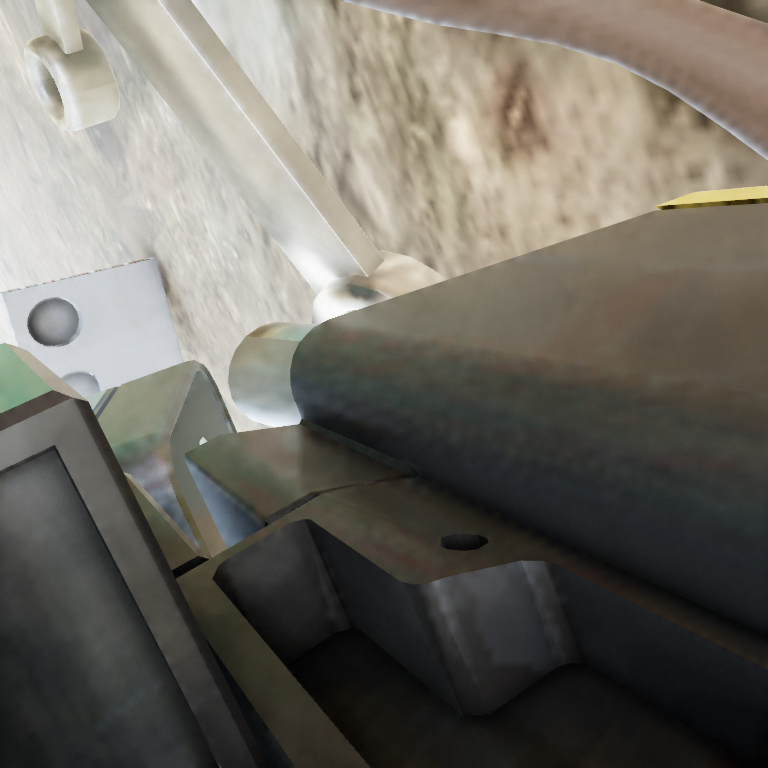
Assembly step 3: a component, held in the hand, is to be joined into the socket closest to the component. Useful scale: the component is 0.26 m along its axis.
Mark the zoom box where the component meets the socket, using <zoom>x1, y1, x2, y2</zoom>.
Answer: <zoom>30, 220, 460, 650</zoom>
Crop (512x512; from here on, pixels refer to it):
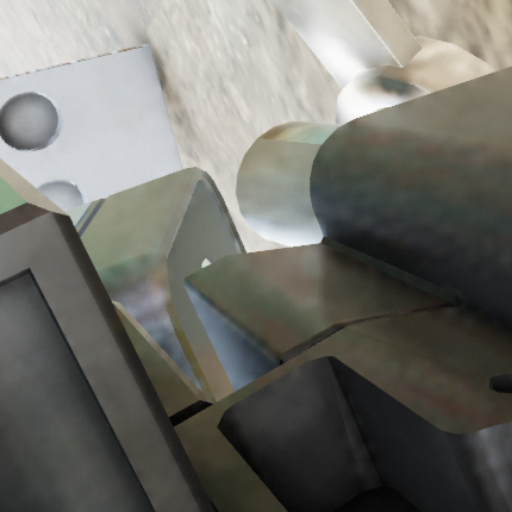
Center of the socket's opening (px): (30, 121)
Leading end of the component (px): (292, 182)
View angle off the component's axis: 29.7°
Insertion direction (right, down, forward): [-0.53, -0.11, 0.84]
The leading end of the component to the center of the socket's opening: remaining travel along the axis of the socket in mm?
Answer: Hard to tell when looking along the axis: about 234 to 281 mm. A side view would help.
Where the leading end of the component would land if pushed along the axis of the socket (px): (31, 122)
